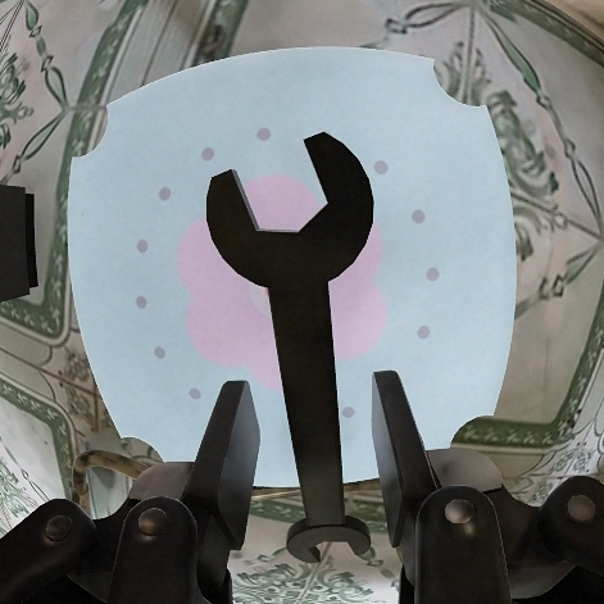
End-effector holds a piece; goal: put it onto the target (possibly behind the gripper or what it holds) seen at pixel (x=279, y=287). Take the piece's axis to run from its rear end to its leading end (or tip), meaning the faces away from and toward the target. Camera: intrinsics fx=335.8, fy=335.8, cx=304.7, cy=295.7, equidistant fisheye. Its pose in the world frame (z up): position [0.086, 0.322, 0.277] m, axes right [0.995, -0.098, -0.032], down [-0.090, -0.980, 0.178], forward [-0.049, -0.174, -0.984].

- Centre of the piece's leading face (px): (318, 422)
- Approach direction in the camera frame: [0.03, -0.18, 0.98]
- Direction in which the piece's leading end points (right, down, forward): [0.03, -0.29, 0.96]
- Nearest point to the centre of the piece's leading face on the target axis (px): (258, 319)
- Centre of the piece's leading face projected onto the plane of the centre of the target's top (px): (317, 358)
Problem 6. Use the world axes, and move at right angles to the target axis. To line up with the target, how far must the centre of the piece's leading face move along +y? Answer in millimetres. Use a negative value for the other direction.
29.9
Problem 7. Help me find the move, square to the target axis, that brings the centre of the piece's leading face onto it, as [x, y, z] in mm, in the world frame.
[-11.9, 29.9, 0.0]
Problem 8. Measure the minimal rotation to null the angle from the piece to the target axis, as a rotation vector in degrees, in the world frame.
[-7, 1, 0]
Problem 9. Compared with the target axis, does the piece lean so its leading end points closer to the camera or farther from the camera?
Closer
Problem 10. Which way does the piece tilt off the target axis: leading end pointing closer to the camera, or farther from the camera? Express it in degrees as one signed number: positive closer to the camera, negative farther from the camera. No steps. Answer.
7
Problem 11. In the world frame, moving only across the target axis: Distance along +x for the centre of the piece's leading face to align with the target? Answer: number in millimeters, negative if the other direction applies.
-11.9
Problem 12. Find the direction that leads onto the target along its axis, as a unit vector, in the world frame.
[0.00, 0.00, -1.00]
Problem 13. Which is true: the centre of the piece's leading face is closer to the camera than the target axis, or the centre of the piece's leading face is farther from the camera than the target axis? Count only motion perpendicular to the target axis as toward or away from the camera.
Farther
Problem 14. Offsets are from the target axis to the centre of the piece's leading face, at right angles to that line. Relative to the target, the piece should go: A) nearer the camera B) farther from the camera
A
